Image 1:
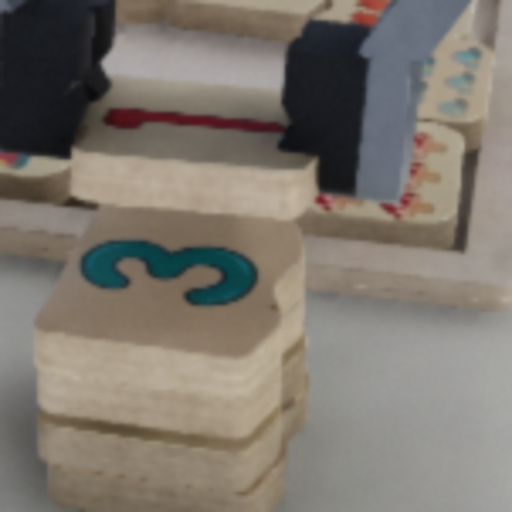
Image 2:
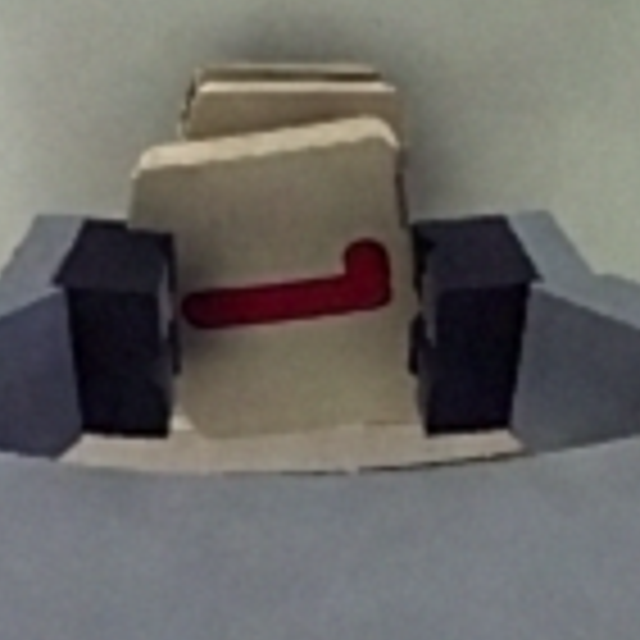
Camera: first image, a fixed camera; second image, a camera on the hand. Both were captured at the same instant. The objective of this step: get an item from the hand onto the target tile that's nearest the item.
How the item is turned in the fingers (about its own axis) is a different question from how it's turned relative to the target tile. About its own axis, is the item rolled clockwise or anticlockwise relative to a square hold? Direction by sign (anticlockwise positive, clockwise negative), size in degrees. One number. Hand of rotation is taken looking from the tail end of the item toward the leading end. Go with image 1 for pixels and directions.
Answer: +9
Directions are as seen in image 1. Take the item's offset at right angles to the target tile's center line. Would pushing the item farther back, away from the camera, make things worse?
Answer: Yes
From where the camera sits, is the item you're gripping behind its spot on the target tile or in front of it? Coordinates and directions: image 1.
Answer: Behind
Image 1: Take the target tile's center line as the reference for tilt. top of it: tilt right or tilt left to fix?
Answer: left
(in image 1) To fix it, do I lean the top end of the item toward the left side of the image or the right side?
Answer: Left side
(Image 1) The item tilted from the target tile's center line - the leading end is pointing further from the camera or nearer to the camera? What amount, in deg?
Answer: Nearer, 10°
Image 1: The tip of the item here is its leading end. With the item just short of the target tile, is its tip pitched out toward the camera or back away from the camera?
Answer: Out toward the camera
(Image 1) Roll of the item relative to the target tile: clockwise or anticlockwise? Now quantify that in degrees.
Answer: Anticlockwise, 9°
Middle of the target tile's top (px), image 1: (180, 272)
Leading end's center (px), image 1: (199, 166)
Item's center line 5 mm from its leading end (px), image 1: (202, 126)
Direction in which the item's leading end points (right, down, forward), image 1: [-0.10, 0.94, 0.32]
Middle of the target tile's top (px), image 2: (291, 228)
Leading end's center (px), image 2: (280, 280)
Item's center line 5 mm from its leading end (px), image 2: (280, 304)
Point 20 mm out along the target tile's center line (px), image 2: (296, 286)
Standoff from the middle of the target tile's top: 13.9 mm
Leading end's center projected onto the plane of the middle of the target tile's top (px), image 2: (279, 241)
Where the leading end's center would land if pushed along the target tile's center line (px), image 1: (195, 267)
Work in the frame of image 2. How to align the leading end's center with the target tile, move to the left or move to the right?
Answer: Right
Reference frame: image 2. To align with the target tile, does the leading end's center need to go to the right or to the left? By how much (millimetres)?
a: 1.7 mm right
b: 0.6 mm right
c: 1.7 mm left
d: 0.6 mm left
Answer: a
